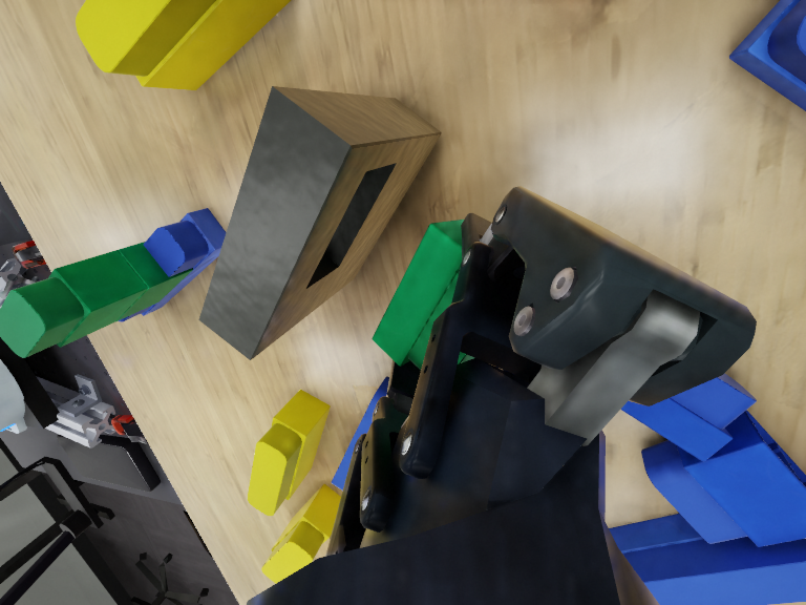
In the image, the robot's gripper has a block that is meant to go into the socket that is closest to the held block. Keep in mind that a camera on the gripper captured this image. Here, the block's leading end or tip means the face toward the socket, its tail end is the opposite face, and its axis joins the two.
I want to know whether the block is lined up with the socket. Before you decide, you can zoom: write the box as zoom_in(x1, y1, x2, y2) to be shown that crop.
zoom_in(240, 130, 510, 400)
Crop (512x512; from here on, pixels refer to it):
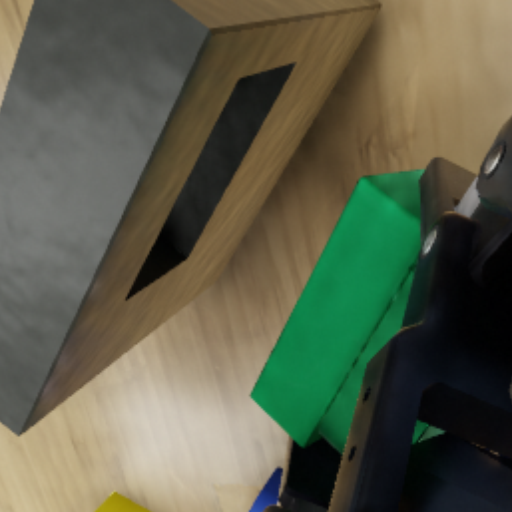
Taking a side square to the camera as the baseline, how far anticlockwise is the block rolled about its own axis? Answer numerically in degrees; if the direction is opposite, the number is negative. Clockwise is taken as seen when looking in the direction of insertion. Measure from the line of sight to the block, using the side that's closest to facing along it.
31
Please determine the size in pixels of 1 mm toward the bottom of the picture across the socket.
4.2
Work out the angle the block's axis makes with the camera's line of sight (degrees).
69
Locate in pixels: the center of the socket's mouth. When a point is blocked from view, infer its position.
(208, 184)
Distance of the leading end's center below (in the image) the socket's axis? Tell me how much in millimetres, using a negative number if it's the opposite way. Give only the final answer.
0.3
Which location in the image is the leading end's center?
(338, 285)
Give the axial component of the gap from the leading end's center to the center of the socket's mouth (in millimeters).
39.5
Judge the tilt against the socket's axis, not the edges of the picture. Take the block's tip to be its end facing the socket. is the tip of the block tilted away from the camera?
yes
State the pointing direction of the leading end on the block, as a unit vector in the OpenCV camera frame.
[-0.69, -0.62, 0.36]
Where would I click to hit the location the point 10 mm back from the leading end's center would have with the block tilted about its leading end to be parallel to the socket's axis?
(371, 311)
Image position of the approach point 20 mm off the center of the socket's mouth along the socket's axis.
(274, 235)
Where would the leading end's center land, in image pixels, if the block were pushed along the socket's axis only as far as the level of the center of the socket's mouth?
(207, 185)
